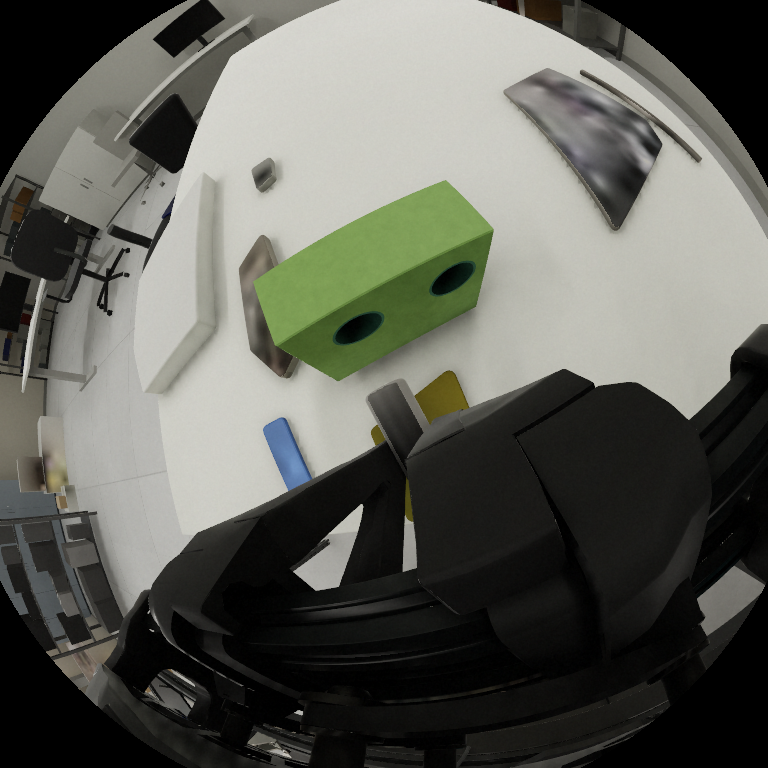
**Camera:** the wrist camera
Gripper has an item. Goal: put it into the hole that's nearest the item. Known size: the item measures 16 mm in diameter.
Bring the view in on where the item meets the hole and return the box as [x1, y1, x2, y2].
[270, 210, 550, 490]
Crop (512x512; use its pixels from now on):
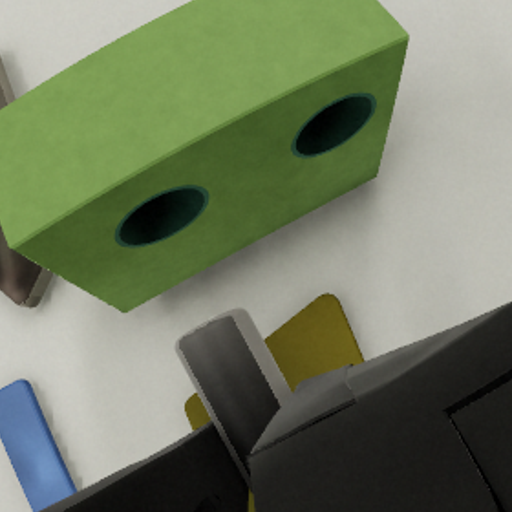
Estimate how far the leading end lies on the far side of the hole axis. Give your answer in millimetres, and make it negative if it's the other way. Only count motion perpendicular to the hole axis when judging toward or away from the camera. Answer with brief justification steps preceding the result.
Leading end at [207, 323], hole at [162, 218]
Gap along the axis ≈ 29.3 mm
Pushed straight in, it lands at [144, 203]
Its miss has a component of 21.5 px toward the camera
Scale that way ≈ 2.02 px/mm
Offset = 21.5 / 2.02 = 10.6 mm
Final answer: -10.6
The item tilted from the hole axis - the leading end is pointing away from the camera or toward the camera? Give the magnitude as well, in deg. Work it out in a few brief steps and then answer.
If it were straight, the item would be seen about 77° from end-on
It's seen about 85° from end-on
Its rear end leans 85 - 77 = 8° away from the camera, so its leading end points toward the camera
Final answer: toward, 8°
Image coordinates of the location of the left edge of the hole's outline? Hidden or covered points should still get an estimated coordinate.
[121, 239]
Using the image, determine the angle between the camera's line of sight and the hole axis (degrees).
65°
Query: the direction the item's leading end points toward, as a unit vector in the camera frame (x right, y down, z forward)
[-0.47, -0.88, 0.09]
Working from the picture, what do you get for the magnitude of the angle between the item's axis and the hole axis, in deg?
9°
